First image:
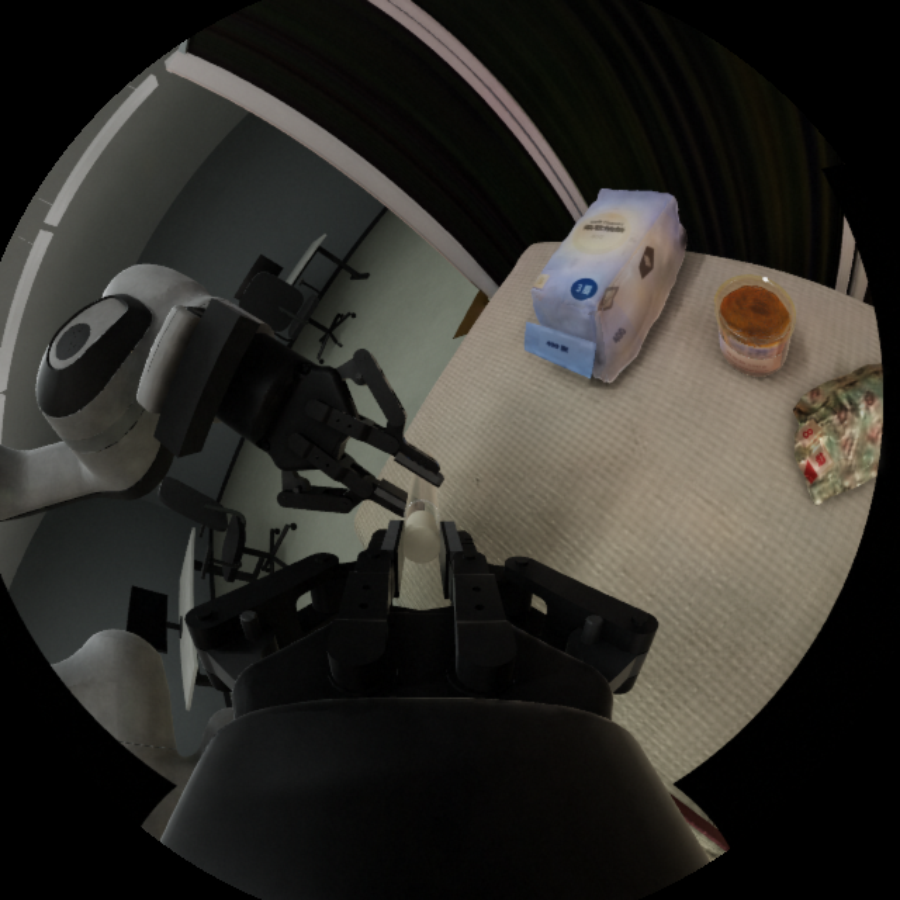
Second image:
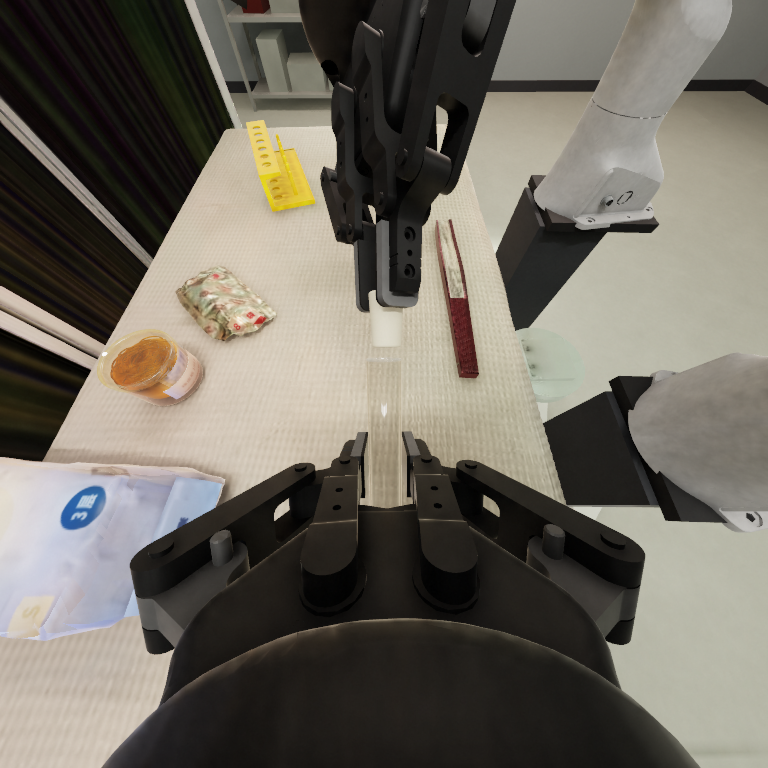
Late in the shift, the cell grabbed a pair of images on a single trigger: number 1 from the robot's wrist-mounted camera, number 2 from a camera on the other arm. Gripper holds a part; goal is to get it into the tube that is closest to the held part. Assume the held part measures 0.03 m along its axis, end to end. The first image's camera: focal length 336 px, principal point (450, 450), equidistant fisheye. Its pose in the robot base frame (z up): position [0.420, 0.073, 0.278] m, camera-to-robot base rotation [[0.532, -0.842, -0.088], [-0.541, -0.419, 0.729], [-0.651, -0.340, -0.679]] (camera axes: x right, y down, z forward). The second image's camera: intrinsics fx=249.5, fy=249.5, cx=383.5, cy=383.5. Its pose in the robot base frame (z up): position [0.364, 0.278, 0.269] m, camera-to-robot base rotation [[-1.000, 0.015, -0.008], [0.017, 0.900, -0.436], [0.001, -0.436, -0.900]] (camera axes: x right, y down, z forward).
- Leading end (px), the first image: (421, 523)
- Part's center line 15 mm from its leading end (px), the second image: (386, 320)
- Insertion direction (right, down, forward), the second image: [0.01, 0.99, 0.17]
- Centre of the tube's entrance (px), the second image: (383, 358)
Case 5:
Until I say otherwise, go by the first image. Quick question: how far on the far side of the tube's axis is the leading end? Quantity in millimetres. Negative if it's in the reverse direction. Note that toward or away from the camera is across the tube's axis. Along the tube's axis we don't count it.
2.0
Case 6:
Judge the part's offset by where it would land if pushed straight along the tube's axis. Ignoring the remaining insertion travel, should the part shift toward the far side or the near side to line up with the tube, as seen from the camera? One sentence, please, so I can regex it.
It should shift toward the near side.
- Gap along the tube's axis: 6.2 mm
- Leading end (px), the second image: (386, 347)
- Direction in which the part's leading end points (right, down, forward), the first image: [-0.07, -0.15, 0.99]
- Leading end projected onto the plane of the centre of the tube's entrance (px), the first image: (421, 519)
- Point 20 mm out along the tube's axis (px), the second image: (383, 322)
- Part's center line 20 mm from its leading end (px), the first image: (421, 538)
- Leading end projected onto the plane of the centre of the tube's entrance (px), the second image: (386, 358)
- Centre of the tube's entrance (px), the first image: (421, 516)
